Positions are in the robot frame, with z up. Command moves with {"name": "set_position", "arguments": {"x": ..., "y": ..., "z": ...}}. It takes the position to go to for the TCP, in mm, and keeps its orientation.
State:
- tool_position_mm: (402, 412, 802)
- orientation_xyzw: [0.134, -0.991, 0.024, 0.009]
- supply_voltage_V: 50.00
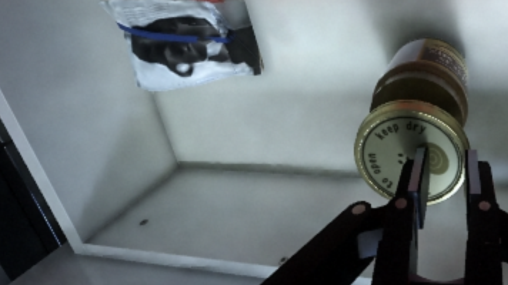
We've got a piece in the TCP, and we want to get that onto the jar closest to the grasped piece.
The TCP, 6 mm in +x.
{"name": "set_position", "arguments": {"x": 408, "y": 412, "z": 802}}
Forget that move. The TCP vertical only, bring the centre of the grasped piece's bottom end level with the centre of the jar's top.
{"name": "set_position", "arguments": {"x": 402, "y": 412, "z": 779}}
